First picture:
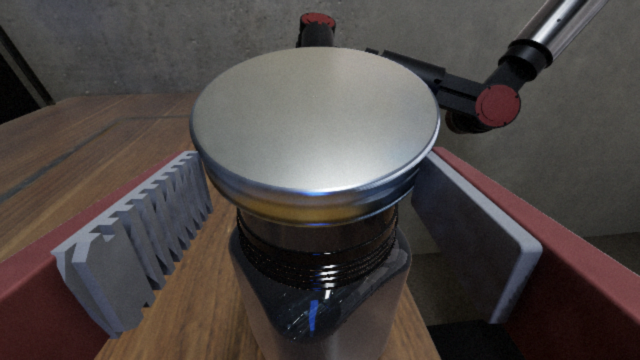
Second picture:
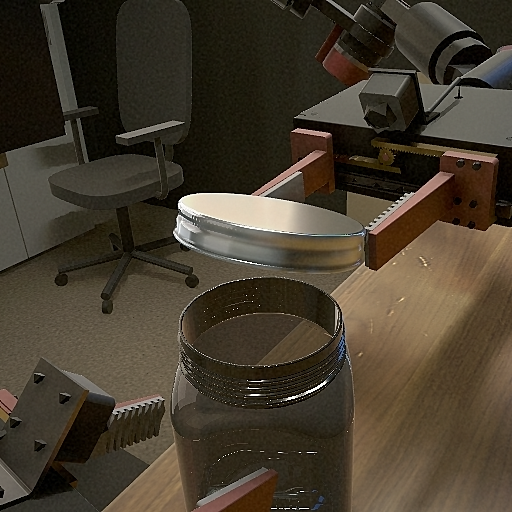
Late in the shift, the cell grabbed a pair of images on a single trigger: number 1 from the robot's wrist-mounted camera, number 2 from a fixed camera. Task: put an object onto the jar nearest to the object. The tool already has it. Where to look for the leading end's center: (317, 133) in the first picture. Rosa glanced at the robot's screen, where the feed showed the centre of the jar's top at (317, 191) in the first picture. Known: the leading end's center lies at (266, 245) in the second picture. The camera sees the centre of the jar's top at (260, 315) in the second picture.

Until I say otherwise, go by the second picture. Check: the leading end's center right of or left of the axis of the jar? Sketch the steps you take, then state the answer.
Leading end at (266, 245), jar at (260, 315)
Gap along the axis ≈ 33.5 mm
Pushed straight on, it lands at (270, 308)
Its miss has a component of 10.3 px right
Scale that way ≈ 2.12 px/mm
Offset = 10.3 / 2.12 = 4.9 mm
Answer: Right

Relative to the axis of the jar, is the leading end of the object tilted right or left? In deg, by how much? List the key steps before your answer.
Leading end at (266, 245)
10 mm back along its center line: (270, 223)
If it were straight, that would be at (265, 224)
The difference has a component of 4.6 px right
At about 2.27 px/mm, that's 4.6 / 2.27 = 2.0 mm
Its top leans asin(2.0 / 10) = 12° that way, so its leading end points left
Answer: Left, 12°

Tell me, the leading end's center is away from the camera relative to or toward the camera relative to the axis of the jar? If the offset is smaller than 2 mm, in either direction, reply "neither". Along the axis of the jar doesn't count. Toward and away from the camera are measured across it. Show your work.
The second picture: leading end at (266, 245), jar at (260, 315)
The first picture: leading end at (317, 133), jar at (317, 191)
Let g be the gap along the axis, d the offset away from the second picture's camera, and s the offset to the right in the second picture
s ≈ 4.8 mm
In the second picture it looks 31.2 mm out along the axis: 0.84 g + 0.54 d - 0.01 s = 31.2
In the first picture it looks 22.5 mm out along the axis: 0.81 g - 0.44 d - 0.4 s = 22.5
Solving: g = 33.4 mm, d = 5.9 mm
Answer: Away

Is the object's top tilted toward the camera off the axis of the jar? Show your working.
Leading end at (266, 245)
10 mm back along its center line: (270, 223)
If it were straight, that would be at (265, 224)
The difference has a component of 1.8 px away from the camera
At about 0.9 px/mm, that's 1.8 / 0.9 = 2.0 mm
Its top leans asin(2.0 / 10) = 12° that way, so its leading end points toward the camera
Answer: No
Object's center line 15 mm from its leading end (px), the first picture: (316, 99)
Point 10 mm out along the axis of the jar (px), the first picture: (317, 174)
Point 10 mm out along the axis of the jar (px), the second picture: (259, 297)
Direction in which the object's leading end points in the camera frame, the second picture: [-0.15, 0.96, 0.25]
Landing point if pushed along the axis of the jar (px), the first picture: (318, 201)
